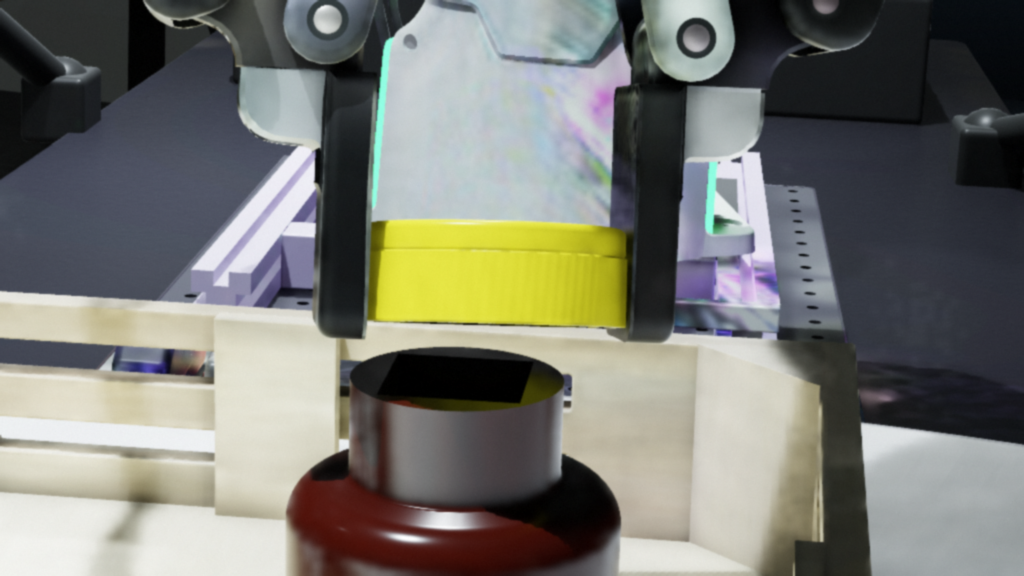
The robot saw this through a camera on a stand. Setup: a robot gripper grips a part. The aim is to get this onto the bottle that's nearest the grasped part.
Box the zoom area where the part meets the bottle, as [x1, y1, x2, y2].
[200, 146, 630, 576]
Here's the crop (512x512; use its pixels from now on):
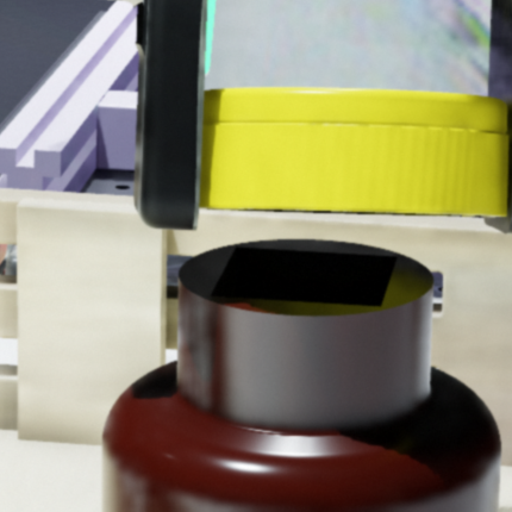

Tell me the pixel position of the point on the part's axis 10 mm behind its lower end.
[349, 132]

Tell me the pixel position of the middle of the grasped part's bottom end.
[347, 212]

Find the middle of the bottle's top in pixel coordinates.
[306, 275]

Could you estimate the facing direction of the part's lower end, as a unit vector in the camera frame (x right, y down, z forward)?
[-0.03, 1.00, -0.02]

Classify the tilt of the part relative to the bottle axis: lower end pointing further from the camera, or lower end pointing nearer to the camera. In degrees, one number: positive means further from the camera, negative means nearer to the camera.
-17

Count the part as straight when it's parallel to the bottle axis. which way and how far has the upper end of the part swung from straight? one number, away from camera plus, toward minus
+17°

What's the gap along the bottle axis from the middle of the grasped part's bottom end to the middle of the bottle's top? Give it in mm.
9.0 mm

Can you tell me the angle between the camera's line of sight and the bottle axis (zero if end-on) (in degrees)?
72

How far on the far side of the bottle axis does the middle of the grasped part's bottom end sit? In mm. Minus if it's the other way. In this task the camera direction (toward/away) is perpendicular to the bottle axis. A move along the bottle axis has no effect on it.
-1.9

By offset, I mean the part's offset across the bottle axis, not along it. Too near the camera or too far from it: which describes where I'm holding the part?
Too near the camera.

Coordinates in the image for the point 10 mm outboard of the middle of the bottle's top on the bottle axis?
[308, 199]

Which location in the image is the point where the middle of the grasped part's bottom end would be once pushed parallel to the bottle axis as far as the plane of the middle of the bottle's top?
[345, 281]
